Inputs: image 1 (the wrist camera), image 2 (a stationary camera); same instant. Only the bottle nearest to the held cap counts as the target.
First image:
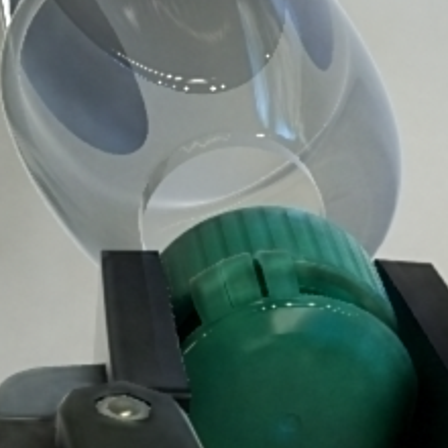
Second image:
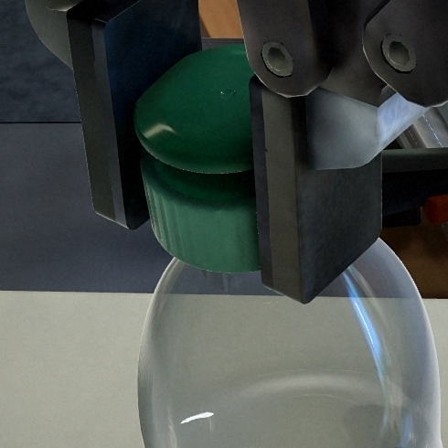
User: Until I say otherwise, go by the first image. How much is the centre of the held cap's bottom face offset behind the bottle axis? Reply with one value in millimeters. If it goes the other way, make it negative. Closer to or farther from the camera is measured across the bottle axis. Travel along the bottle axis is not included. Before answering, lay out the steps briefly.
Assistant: The first image: leading end at (258, 313), bottle at (228, 214)
The second image: leading end at (246, 207), bottle at (268, 248)
Let g be the gap along the axis, d the offset away from the first image's camera, and s the offset to the right in the first image
s ≈ -0.1 mm
In the first image it looks 12.4 mm out along the axis: 0.48 g + 0.88 d = 12.4
In the second image it looks 6.8 mm out along the axis: 0.74 g - 0.62 d - 0.25 s = 6.8
Solving: g = 14.4 mm, d = 6.2 mm
Answer: 6.2
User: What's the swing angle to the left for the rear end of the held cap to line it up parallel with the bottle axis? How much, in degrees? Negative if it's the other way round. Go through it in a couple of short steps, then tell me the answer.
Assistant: Leading end at (258, 313)
20 mm back along its center line: (287, 411)
If it were straight, that would be at (287, 410)
The difference has a component of 0.9 px to the left
At about 9.37 px/mm, that's 0.9 / 9.37 = 0.1 mm
Its rear end leans asin(0.1 / 20) = 0° that way
Answer: 0
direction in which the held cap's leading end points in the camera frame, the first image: [0.02, -0.42, 0.91]
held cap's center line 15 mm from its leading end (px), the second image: (234, 131)
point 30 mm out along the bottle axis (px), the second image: (246, 102)
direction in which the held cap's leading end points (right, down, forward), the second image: [0.14, 0.73, 0.67]
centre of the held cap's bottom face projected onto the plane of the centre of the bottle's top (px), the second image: (257, 275)
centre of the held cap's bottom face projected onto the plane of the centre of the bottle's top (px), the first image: (240, 255)
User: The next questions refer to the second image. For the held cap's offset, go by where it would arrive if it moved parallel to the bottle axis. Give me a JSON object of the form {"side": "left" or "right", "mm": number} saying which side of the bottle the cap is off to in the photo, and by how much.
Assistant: {"side": "left", "mm": 2.4}
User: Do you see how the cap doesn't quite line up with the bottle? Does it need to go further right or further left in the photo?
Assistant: It needs to go further right.
